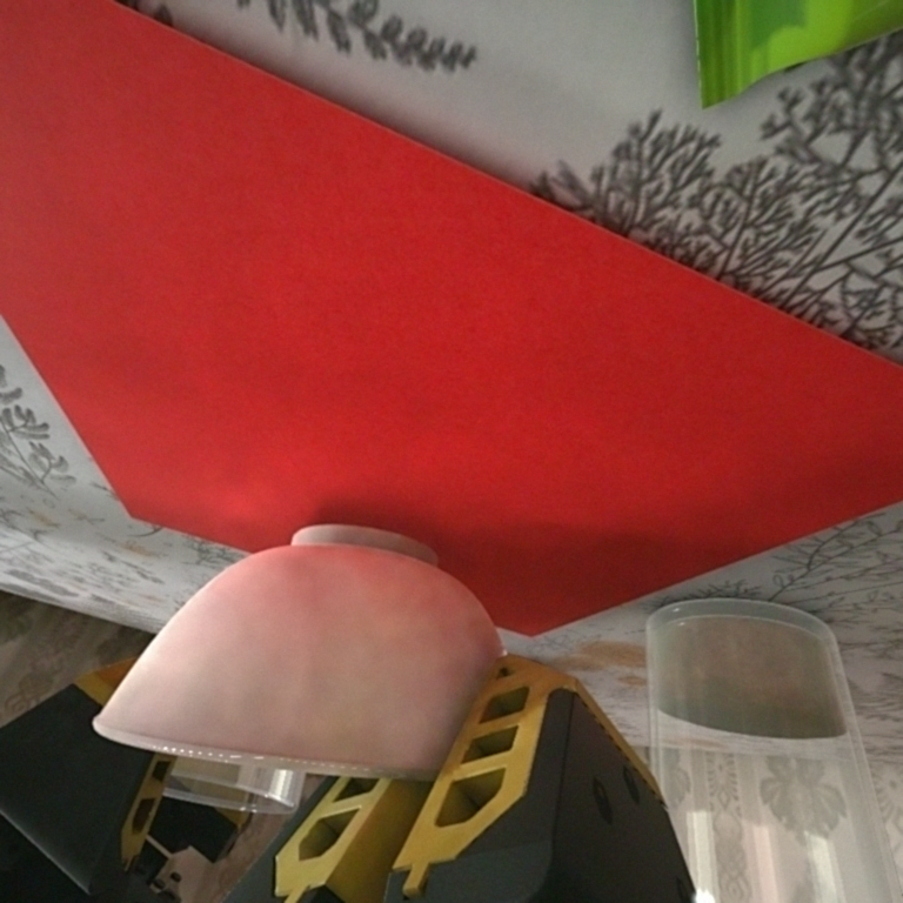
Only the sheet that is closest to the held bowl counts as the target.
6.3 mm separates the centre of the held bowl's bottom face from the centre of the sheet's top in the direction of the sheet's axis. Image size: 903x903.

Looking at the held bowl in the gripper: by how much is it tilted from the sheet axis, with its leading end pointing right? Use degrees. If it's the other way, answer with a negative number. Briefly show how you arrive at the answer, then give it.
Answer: Leading end at (367, 549)
50 mm back along its center line: (335, 712)
If it were straight, that would be at (316, 708)
The difference has a component of 20.0 px right
At about 3.42 px/mm, that's 20.0 / 3.42 = 5.8 mm
Its rear end leans asin(5.8 / 50) = 7° that way, so its leading end points left
Answer: -7

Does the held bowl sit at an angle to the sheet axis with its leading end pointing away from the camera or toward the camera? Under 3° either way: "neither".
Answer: toward

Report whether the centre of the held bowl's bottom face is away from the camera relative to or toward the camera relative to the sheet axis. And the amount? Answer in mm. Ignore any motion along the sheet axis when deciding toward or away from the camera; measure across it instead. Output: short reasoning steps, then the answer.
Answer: Leading end at (367, 549), sheet at (387, 496)
Gap along the axis ≈ 6.3 mm
Pushed straight on, it lands at (372, 533)
Its miss has a component of 38.8 px away from the camera
Scale that way ≈ 1.26 px/mm
Offset = 38.8 / 1.26 = 30.8 mm
Answer: away, 30.8 mm
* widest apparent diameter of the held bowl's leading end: 146 px
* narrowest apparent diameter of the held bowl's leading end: 39 px
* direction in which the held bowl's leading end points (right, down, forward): [0.10, -0.88, 0.47]
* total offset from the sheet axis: 30.8 mm
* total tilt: 8°
